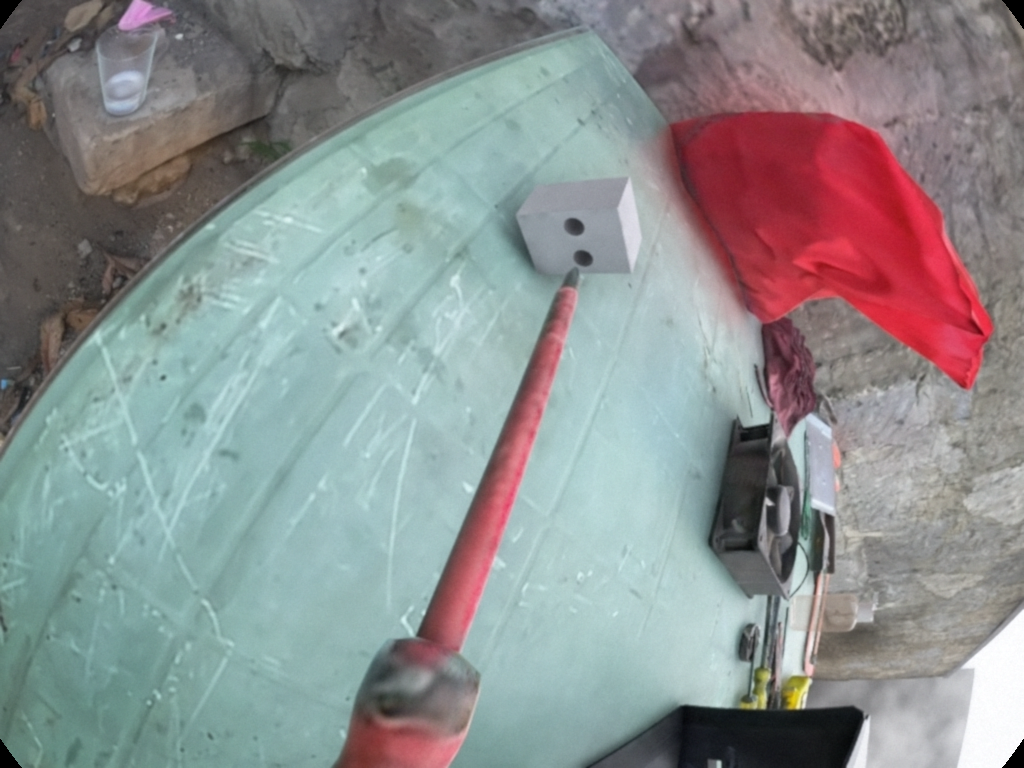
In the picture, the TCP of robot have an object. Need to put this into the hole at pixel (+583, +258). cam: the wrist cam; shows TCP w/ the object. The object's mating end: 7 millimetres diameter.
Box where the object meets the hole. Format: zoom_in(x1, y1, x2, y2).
zoom_in(500, 190, 640, 330)
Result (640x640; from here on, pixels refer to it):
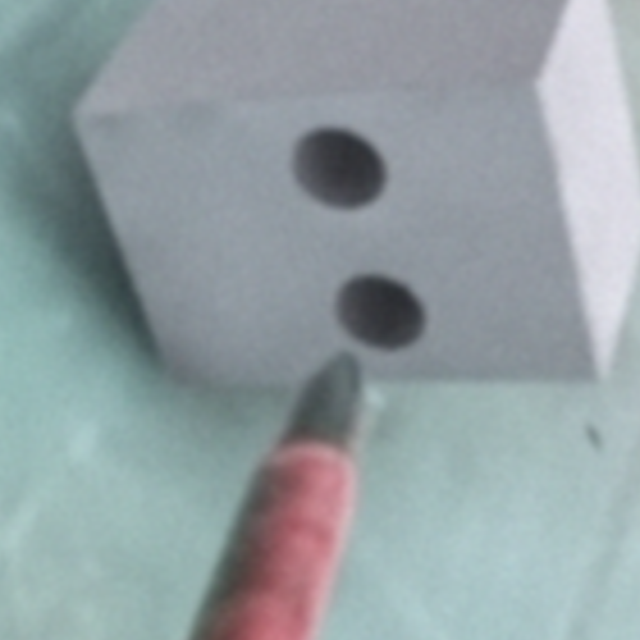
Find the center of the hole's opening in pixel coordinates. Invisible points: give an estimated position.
(380, 312)
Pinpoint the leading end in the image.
(343, 366)
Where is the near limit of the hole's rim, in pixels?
(394, 279)
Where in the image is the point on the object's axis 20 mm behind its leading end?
(306, 473)
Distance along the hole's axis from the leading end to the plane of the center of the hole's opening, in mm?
19 mm
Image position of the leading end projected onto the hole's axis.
(328, 431)
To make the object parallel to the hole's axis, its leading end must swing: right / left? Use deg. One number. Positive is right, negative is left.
2
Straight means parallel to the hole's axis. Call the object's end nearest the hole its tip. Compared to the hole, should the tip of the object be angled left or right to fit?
Right.
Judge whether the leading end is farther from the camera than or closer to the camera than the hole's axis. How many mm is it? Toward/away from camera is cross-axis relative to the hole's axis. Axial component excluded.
8 mm closer
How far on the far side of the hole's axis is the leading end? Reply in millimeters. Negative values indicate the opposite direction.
-8
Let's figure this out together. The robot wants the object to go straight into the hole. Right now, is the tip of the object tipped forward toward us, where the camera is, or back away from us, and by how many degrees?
Back away from us, 14 degrees.
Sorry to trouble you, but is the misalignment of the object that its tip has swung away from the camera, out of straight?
Yes
